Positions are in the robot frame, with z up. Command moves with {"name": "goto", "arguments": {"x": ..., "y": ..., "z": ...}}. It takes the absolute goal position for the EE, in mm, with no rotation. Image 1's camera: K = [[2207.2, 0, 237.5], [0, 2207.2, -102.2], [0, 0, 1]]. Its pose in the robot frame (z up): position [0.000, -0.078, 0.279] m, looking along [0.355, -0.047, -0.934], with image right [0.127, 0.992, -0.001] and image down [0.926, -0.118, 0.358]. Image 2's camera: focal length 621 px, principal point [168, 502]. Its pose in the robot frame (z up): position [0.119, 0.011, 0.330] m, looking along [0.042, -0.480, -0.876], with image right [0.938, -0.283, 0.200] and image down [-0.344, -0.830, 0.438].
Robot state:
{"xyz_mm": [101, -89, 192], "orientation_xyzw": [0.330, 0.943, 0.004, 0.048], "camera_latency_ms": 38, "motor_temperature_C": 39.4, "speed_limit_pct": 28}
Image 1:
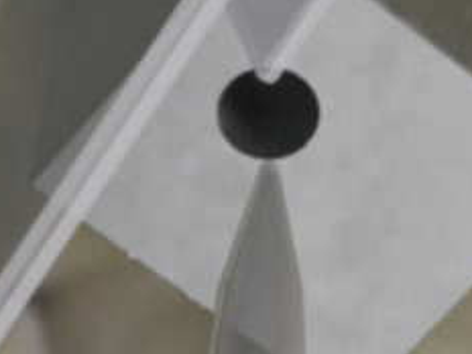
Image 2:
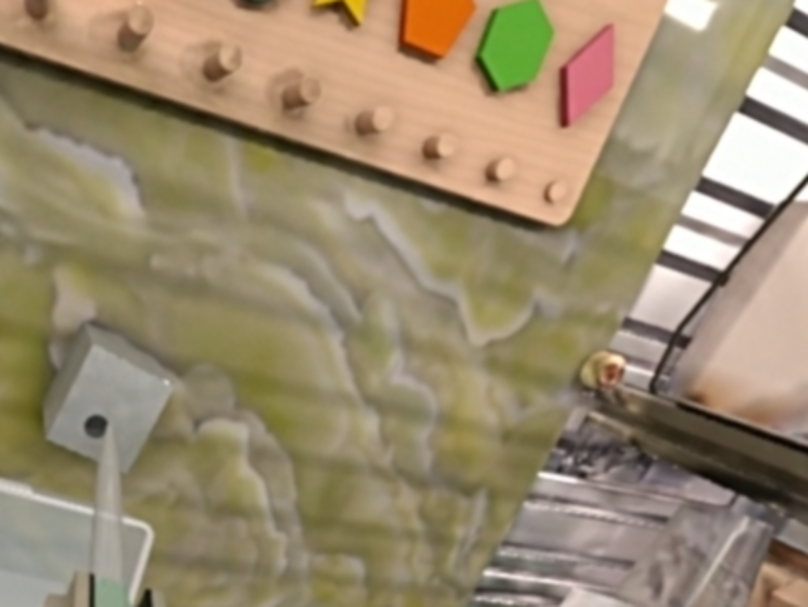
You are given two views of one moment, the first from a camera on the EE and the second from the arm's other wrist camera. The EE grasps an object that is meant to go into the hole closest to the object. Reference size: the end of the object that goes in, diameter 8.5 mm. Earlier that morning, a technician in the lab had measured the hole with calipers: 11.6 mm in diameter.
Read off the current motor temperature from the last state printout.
39.4 C
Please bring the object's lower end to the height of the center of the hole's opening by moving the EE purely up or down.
{"name": "goto", "arguments": {"x": 101, "y": -89, "z": 191}}
